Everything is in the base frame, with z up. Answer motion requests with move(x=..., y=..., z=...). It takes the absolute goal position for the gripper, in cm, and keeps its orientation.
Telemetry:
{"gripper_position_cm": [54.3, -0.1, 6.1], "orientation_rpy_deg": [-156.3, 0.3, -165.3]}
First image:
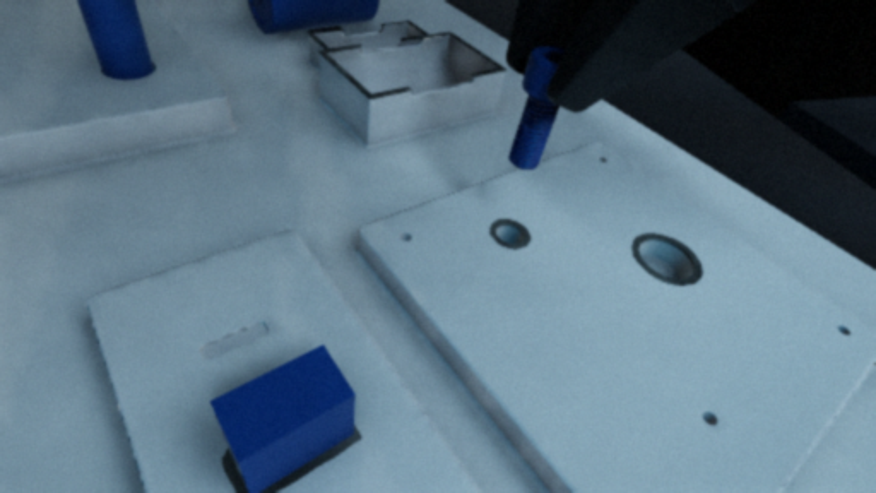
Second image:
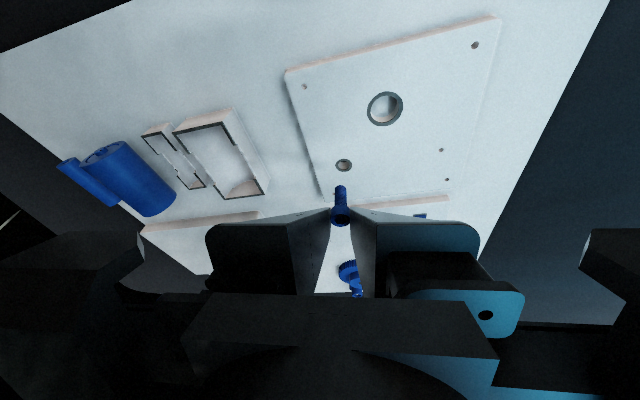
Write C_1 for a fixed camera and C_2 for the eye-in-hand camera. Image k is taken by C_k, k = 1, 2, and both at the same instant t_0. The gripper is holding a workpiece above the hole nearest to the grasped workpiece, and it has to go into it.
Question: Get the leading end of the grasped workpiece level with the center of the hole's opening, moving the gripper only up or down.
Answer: move(x=54.3, y=-0.1, z=3.6)
